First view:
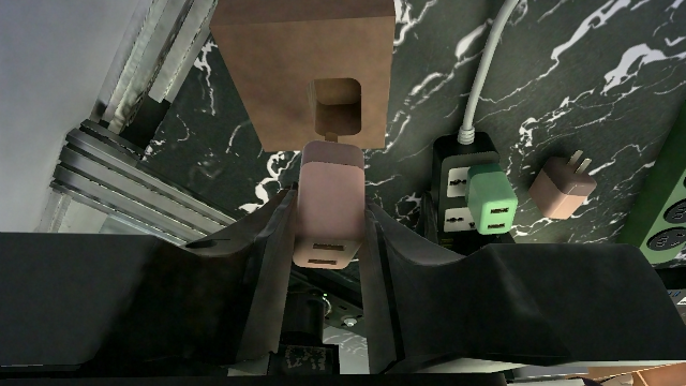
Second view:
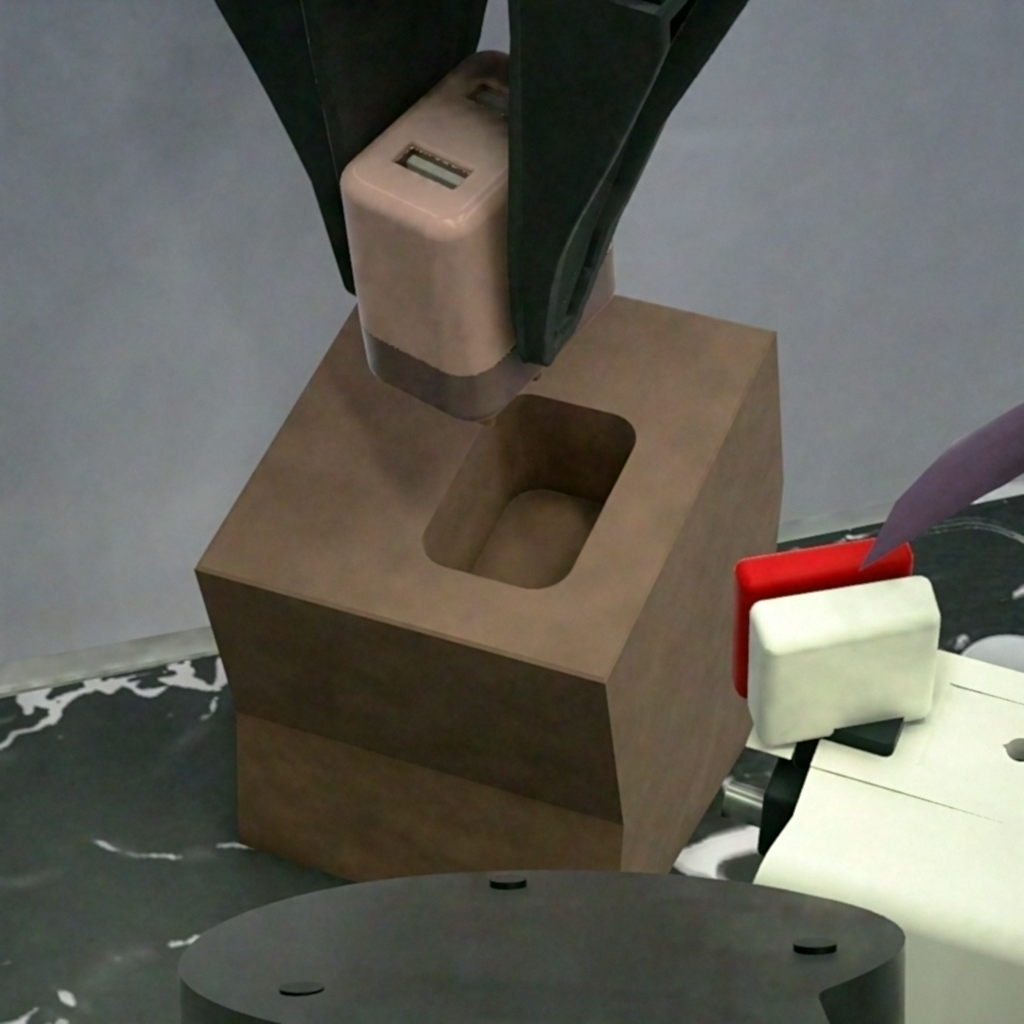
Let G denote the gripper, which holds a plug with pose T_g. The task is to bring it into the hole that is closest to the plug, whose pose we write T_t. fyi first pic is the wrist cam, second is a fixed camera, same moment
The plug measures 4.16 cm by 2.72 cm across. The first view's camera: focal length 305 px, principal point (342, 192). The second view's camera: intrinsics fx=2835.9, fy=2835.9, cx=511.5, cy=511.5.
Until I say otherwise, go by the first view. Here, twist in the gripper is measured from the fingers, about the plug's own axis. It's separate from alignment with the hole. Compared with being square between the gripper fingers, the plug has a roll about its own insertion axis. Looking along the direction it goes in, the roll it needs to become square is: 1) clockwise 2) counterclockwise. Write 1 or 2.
2
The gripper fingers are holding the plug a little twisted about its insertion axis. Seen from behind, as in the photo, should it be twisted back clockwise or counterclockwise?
Counterclockwise
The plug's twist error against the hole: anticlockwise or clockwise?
The twist error is clockwise.
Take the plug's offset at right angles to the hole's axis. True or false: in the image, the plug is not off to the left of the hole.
False
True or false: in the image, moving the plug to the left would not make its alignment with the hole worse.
False
